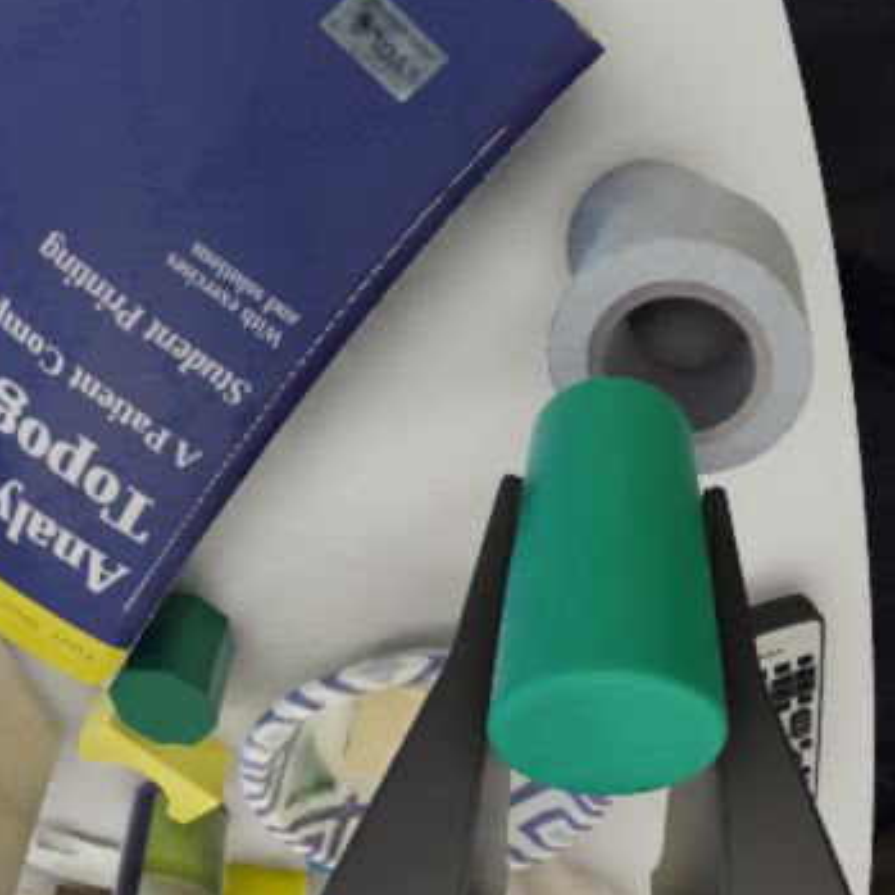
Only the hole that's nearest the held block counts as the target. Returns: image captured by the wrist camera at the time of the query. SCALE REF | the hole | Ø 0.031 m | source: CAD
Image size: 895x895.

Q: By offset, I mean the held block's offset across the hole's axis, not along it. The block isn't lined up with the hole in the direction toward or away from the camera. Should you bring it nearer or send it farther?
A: Nearer

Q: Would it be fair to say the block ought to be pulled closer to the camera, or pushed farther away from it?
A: pulled

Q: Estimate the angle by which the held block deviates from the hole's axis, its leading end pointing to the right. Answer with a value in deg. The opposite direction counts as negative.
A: -9

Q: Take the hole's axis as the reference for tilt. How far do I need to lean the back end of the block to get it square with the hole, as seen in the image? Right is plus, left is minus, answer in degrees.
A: -9°
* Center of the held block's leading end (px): [611, 444]
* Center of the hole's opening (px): [678, 368]
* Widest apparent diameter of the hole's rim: 154 px
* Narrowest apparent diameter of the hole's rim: 136 px
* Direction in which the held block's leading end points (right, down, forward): [0.02, -0.57, 0.82]
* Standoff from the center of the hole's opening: 22.2 mm
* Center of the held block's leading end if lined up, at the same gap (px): [667, 428]
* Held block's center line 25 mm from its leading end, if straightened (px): [584, 535]
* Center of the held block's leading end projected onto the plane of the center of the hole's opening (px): [629, 383]
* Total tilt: 9°
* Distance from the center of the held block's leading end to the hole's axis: 10.8 mm
